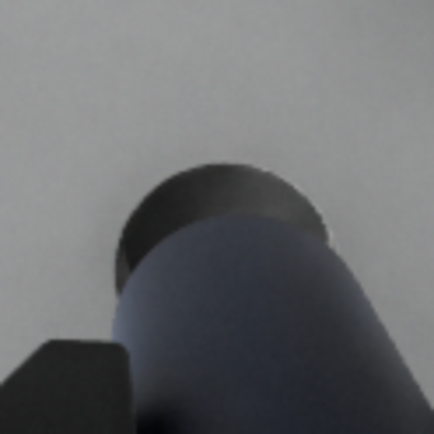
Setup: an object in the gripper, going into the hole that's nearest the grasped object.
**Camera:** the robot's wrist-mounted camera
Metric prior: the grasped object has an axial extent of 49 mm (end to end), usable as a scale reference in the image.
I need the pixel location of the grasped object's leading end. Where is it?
(241, 342)
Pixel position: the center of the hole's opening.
(226, 274)
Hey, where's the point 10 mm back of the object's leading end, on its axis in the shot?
(256, 385)
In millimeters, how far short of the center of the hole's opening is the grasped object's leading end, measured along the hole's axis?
Hard to tell from nearly end-on: probably 19 to 37 mm. A side view would help.
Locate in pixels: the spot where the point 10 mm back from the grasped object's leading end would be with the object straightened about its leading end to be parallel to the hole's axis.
(245, 389)
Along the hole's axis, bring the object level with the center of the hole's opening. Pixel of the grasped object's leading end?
(234, 226)
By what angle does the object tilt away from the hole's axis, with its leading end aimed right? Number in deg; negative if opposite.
-3.6
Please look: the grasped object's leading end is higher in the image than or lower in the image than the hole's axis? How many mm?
3.6 mm higher
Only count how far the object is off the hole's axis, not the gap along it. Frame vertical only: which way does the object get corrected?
Toward the bottom
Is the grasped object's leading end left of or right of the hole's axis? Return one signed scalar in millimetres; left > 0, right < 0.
-0.5
